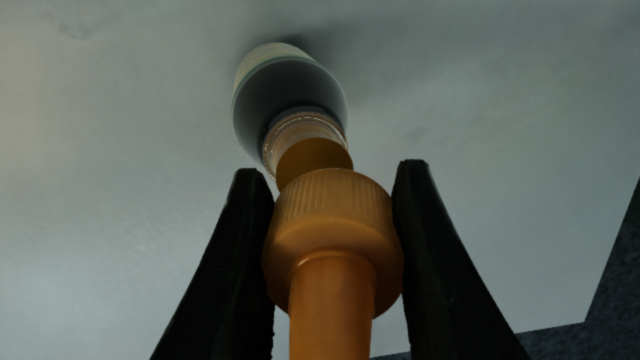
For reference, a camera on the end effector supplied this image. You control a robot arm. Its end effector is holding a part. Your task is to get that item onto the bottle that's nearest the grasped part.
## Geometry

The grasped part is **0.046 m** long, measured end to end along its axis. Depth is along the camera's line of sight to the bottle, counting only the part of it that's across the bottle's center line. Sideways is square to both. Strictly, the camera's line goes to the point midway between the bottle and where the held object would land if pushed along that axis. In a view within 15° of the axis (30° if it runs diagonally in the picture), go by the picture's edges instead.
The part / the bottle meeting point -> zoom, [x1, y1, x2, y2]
[130, 50, 440, 360]
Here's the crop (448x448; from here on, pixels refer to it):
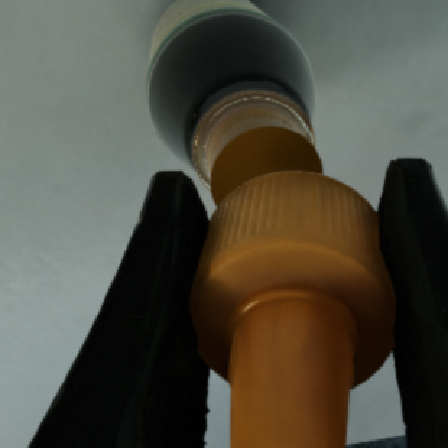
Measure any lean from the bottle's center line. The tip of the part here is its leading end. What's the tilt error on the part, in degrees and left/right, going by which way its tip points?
14° right
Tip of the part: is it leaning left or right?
Right.
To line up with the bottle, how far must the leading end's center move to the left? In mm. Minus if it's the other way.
0
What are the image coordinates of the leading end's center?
[295, 250]
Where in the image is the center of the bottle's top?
[267, 181]
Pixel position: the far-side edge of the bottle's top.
[286, 226]
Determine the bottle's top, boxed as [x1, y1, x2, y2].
[209, 126, 323, 231]
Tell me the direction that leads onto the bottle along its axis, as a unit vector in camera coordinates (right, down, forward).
[-0.18, -0.41, 0.89]
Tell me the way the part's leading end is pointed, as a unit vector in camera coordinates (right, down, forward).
[0.06, -0.47, 0.88]
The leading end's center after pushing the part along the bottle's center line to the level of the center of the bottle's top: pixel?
[266, 180]
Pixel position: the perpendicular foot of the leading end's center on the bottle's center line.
[297, 251]
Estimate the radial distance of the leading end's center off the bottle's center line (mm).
0 mm
